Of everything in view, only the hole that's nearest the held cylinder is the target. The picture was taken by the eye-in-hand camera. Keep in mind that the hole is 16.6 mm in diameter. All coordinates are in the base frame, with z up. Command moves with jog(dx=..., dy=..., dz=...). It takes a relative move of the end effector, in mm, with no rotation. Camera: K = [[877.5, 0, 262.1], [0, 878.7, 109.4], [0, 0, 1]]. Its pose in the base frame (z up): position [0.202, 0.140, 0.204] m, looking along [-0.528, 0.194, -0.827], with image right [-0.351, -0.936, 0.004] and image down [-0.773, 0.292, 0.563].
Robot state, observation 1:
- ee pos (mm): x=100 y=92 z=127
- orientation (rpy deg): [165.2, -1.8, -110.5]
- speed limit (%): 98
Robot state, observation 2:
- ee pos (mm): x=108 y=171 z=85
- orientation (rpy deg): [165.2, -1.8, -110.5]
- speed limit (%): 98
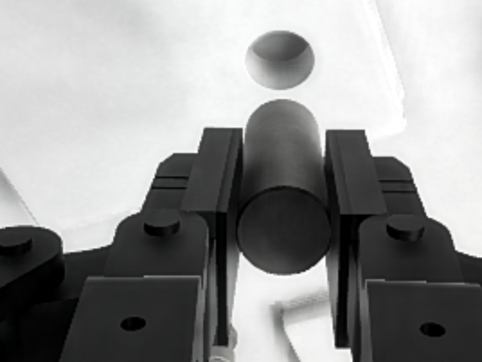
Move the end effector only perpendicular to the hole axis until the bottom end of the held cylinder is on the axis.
jog(dx=0, dy=0, dz=0)

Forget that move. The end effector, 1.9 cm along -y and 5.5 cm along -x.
jog(dx=-55, dy=-19, dz=0)

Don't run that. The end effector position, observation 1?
x=100 y=92 z=127
